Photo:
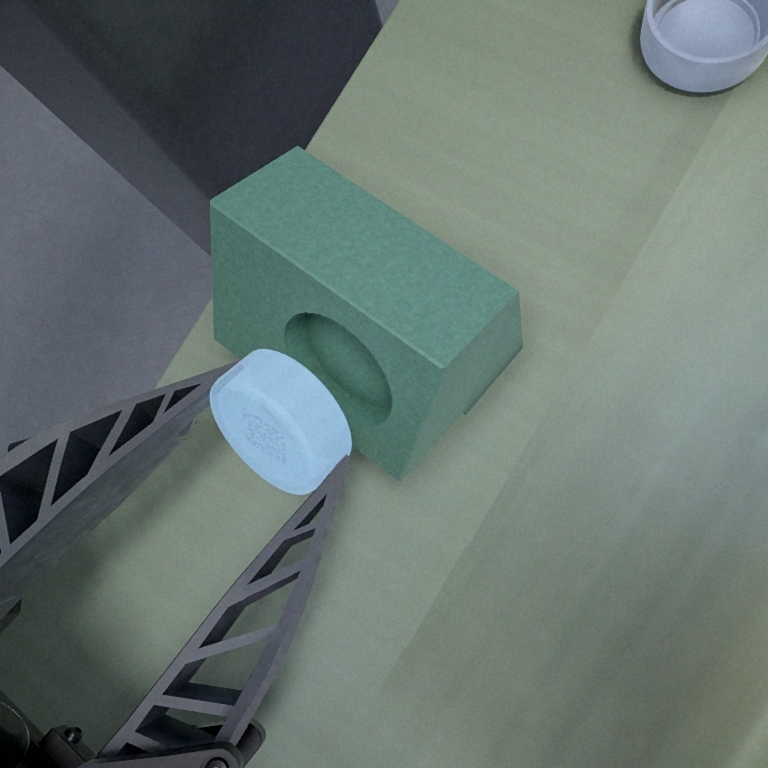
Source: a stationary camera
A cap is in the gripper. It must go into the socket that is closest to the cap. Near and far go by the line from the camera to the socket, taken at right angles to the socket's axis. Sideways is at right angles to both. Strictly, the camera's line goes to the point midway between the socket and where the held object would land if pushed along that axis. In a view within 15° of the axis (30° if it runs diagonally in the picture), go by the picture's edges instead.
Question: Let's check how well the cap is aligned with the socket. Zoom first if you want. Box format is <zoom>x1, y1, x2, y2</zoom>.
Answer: <zoom>230, 260, 510, 540</zoom>
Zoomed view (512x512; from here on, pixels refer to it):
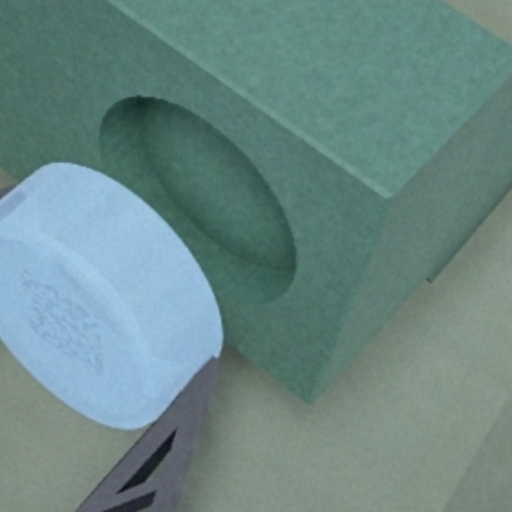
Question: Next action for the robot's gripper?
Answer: It's lined up and straight, so push it straight in.
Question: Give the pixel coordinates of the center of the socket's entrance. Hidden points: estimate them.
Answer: (194, 204)
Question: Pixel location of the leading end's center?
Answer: (123, 270)
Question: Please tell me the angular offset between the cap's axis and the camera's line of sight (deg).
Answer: 63
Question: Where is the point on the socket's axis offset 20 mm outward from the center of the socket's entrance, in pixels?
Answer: (90, 298)
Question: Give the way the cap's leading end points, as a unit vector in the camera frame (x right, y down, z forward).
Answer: [0.61, -0.57, 0.55]
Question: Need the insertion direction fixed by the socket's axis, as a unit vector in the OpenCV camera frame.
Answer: [0.60, -0.59, 0.54]
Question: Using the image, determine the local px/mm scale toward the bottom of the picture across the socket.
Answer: 7.7
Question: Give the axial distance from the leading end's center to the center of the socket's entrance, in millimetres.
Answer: 14.1
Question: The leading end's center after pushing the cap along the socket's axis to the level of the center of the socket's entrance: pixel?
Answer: (194, 205)
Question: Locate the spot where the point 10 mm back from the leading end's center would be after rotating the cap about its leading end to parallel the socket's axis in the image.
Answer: (68, 319)
